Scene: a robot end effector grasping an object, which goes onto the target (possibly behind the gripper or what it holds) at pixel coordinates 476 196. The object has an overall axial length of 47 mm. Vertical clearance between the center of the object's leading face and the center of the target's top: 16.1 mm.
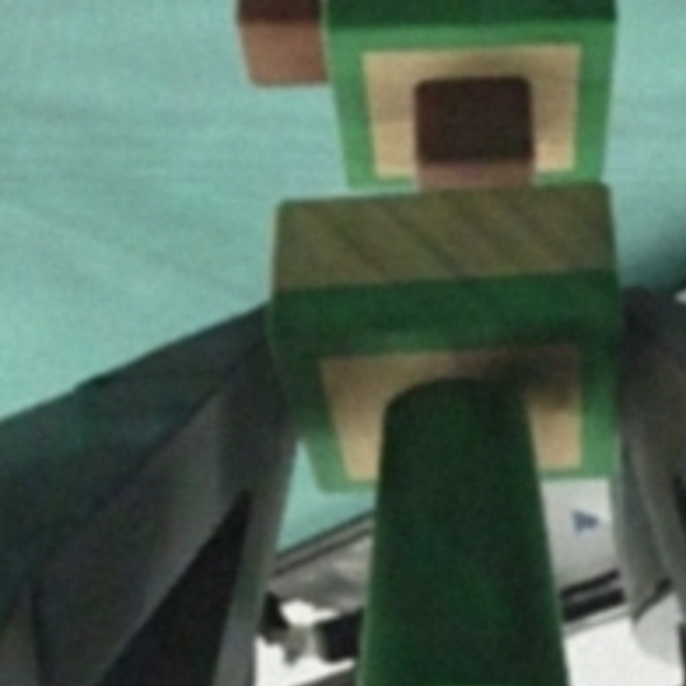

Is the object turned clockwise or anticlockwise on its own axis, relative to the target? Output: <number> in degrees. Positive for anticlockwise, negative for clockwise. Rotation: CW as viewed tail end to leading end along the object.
2

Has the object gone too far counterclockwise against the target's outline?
Yes

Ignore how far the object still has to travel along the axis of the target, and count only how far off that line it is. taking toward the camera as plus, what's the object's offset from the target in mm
+9.3 mm

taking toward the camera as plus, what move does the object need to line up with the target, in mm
-9.3 mm

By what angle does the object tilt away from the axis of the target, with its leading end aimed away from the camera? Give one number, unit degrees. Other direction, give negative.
3

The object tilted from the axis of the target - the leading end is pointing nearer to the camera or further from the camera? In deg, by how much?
3° further
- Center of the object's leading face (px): (452, 278)
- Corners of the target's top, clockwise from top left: (415, 165), (534, 160), (533, 225), (421, 229)
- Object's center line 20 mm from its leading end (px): (457, 455)
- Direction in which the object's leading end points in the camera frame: [-0.02, -0.84, 0.55]
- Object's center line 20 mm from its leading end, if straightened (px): (457, 460)
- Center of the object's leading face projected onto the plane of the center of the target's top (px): (448, 147)
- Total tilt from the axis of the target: 3°
